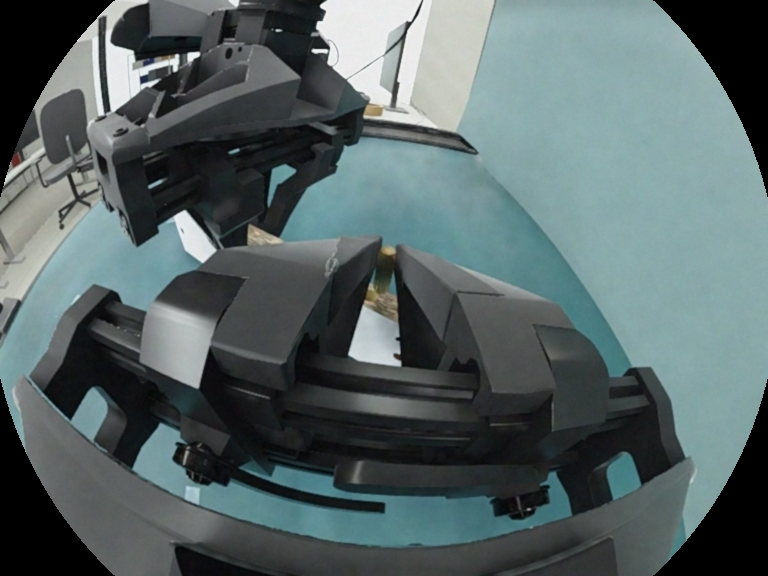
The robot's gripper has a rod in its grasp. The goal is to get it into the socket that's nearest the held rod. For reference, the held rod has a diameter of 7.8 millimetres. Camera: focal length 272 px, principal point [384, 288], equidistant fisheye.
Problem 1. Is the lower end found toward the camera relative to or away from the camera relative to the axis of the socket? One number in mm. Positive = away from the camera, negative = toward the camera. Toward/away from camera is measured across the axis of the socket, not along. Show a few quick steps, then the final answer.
Lower end at [380, 290], socket at [369, 295]
Gap along the axis ≈ 6.9 mm
Pushed straight in, it lands at [378, 299]
Its miss has a component of 2.6 px toward the camera
Scale that way ≈ 1.51 px/mm
Offset = 2.6 / 1.51 = 1.7 mm
Answer: -1.7

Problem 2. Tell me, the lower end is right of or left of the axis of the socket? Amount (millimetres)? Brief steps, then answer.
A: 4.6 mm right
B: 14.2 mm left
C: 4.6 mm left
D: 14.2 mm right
Lower end at [380, 290], socket at [369, 295]
Gap along the axis ≈ 6.9 mm
Pushed straight in, it lands at [378, 299]
Its miss has a component of 9.4 px right
Scale that way ≈ 2.03 px/mm
Offset = 9.4 / 2.03 = 4.6 mm
Answer: A
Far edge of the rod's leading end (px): [381, 285]
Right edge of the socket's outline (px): [377, 297]
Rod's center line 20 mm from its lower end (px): [386, 258]
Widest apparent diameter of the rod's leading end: 15 px
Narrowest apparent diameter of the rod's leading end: 11 px
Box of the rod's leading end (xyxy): [372, 284, 387, 296]
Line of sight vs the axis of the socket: 42°
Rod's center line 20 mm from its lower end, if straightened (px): [387, 258]
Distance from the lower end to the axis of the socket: 5.0 mm
